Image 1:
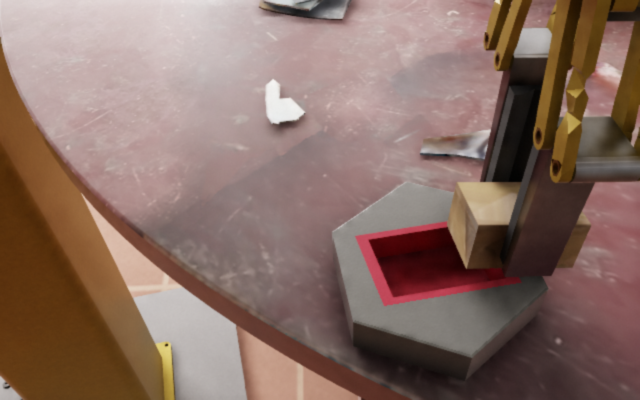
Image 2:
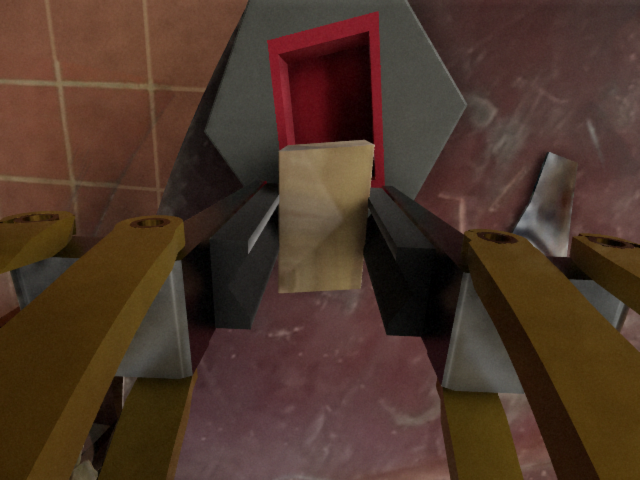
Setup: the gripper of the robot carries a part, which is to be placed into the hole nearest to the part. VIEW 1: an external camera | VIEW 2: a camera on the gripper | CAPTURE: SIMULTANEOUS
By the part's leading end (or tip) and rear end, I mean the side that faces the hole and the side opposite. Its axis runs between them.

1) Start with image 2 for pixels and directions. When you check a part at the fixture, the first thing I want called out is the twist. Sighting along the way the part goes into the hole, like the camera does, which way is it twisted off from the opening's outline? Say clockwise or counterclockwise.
clockwise
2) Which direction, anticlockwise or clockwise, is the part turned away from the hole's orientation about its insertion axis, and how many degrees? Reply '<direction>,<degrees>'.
clockwise,8
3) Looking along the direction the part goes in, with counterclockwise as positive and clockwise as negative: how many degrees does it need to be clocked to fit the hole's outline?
8°
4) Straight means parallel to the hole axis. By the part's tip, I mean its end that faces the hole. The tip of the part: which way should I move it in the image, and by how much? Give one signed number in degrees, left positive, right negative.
-6°
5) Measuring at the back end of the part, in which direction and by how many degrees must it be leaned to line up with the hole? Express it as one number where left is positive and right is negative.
+6°
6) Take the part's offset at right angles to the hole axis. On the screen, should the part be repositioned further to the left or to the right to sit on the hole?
It should be repositioned further to the right.
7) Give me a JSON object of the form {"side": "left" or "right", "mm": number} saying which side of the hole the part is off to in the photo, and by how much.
{"side": "left", "mm": 1}
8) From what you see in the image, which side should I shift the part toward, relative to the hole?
The right
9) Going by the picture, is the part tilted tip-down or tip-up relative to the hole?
tip-up
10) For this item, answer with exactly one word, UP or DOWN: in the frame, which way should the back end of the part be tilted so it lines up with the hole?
UP
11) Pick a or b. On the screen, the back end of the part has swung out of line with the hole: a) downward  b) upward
a
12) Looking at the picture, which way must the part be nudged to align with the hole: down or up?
Up
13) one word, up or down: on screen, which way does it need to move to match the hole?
up
